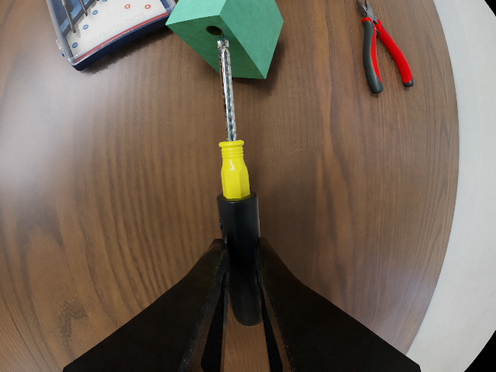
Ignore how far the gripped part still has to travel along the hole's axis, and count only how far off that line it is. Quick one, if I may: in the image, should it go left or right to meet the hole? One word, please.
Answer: left

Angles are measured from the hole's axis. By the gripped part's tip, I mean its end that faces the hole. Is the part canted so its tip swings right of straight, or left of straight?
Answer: Left

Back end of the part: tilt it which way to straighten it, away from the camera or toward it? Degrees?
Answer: Toward the camera, 5°

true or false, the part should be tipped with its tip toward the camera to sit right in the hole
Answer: false
